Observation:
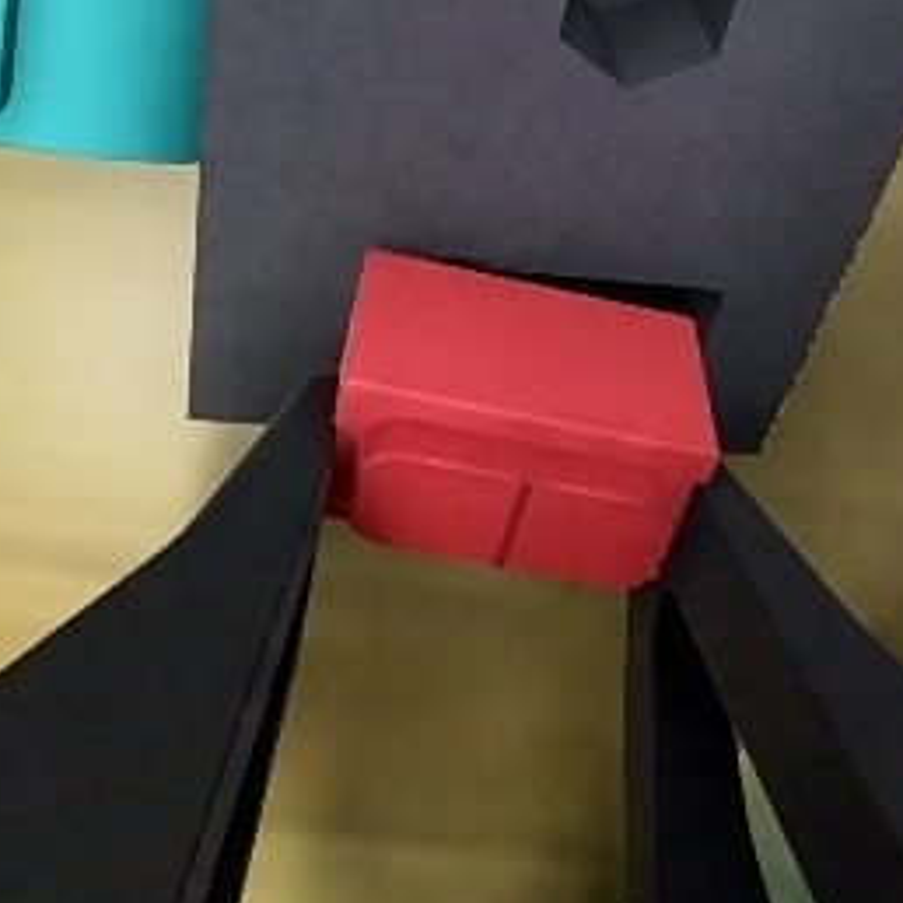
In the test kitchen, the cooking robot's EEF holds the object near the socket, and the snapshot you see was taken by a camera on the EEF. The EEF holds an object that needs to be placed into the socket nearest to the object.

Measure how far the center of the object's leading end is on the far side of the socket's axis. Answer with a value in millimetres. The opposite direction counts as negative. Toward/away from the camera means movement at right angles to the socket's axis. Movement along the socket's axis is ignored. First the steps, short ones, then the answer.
Leading end at [513, 347], socket at [552, 338]
Gap along the axis ≈ 5.8 mm
Pushed straight in, it lands at [507, 308]
Its miss has a component of 36.8 px toward the camera
Scale that way ≈ 7.3 px/mm
Offset = 36.8 / 7.3 = 5.0 mm
Answer: -5.0

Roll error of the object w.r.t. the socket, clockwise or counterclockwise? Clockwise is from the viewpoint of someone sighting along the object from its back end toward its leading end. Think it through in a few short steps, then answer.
Across its leading end, its midline runs from [352, 314] to [669, 380]
Matched to the socket, that would run from [351, 321] to [672, 373]
So it's rolled about 3° clockwise
Answer: clockwise

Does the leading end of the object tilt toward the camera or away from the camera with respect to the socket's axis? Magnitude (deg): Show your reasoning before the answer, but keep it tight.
If it were straight, the object would be seen about 43° from end-on
It's seen about 37° from end-on
Its back end leans 43 - 37 = 6° toward the camera, so its leading end points away from the camera
Answer: away, 6 degrees

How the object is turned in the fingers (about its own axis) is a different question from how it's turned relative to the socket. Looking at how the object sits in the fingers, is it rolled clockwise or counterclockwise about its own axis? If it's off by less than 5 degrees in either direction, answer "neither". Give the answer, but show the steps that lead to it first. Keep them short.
Across its leading end, its midline runs from [352, 314] to [669, 380]
Square in the fingers, that would run from [351, 320] to [671, 374]
So it's rolled about 3° clockwise
Answer: neither

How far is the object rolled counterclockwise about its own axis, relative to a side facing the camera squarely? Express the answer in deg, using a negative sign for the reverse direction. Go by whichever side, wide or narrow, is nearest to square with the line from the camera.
-14

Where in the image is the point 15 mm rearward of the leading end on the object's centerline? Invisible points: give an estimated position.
[512, 452]

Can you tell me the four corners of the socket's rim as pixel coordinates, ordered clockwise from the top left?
[407, 262], [726, 290], [680, 405], [384, 384]

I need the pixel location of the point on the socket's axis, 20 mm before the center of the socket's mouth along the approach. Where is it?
[581, 487]

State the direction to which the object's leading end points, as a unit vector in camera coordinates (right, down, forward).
[0.01, -0.58, 0.82]
